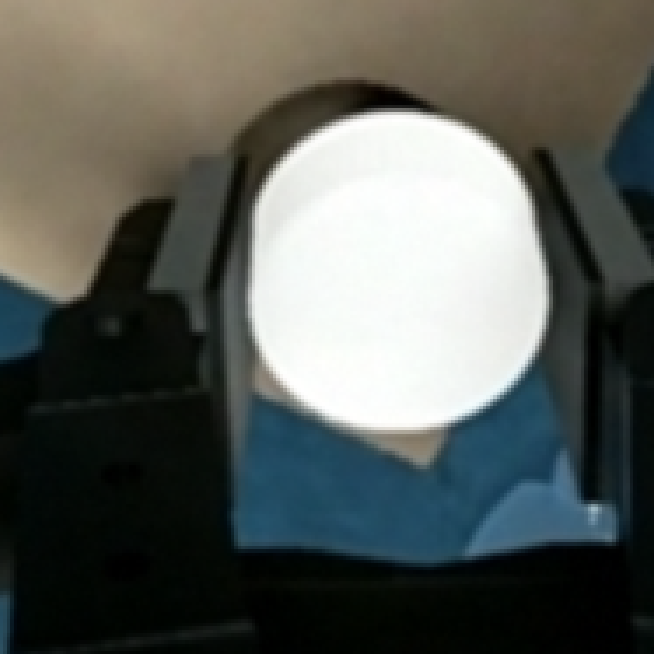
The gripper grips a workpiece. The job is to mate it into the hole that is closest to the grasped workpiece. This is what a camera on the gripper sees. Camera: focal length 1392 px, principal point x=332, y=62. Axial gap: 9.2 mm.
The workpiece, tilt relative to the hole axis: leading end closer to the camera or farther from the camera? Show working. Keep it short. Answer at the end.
If it were straight, the workpiece would be seen about 20° from end-on
It's seen about 30° from end-on
Its back end leans 30 - 20 = 10° farther from the camera, so its leading end points closer to the camera
Final answer: closer
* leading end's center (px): x=393, y=240
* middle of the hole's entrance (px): x=349, y=217
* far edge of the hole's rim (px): x=358, y=346
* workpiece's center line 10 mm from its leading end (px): x=397, y=287
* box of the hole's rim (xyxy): [210, 81, 489, 346]
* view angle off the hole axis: 19 degrees
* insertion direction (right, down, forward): [0.00, -0.23, 0.97]
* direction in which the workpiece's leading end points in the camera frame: [0.00, -0.39, 0.92]
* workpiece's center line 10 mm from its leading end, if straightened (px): x=396, y=273
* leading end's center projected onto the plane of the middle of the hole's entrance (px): x=390, y=212
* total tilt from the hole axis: 10 degrees
